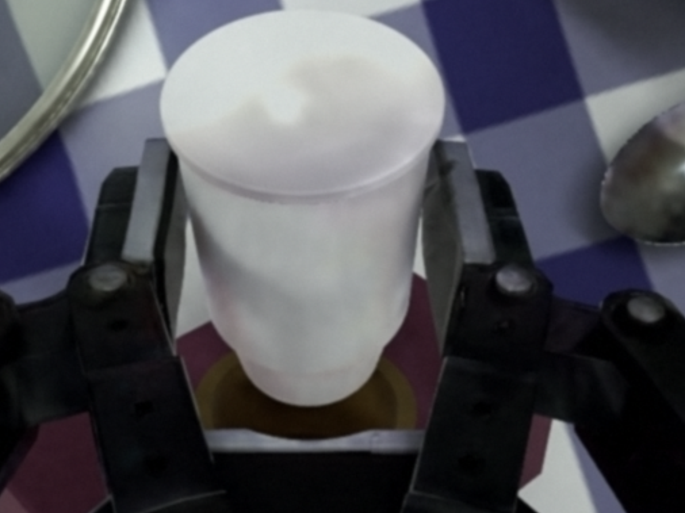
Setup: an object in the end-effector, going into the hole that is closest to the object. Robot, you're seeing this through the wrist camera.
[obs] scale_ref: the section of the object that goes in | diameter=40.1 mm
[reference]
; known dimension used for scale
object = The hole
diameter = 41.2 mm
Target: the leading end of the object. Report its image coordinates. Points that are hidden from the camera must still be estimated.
[309, 353]
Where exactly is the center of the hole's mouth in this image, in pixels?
[304, 405]
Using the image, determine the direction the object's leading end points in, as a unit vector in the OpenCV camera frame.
[0.01, 0.66, 0.75]
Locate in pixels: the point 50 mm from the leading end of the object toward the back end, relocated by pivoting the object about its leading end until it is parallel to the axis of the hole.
[312, 147]
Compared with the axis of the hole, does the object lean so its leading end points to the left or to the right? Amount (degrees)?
right, 2°
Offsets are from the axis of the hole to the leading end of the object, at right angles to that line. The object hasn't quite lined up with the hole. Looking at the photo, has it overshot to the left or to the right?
It has overshot to the right.
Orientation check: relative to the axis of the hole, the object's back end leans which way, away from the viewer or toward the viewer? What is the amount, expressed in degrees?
toward, 12°
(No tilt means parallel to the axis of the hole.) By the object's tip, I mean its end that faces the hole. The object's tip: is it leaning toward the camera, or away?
away
